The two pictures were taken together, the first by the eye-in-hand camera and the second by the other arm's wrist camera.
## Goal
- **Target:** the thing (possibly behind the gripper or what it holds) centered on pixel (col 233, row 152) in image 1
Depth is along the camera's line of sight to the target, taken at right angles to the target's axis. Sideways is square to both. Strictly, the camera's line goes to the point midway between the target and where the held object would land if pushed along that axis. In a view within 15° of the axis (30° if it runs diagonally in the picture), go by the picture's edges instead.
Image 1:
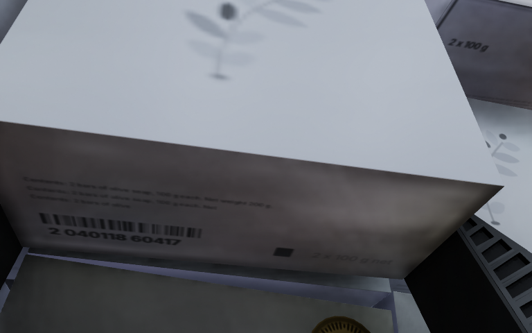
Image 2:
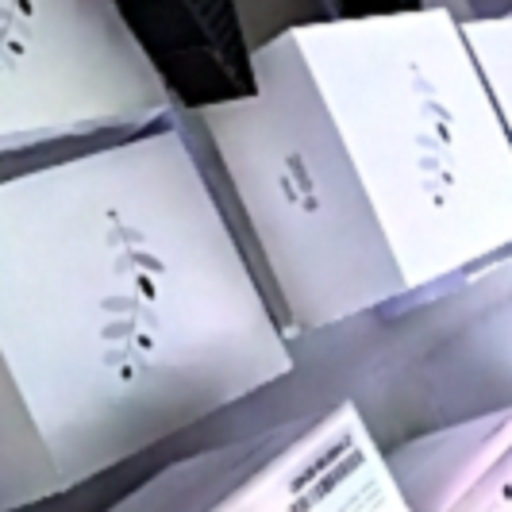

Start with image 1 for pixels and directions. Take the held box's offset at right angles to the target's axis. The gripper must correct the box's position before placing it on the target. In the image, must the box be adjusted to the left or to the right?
To the right
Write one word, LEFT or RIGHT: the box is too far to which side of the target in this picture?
LEFT
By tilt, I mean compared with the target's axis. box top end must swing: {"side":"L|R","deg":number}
{"side":"R","deg":4}
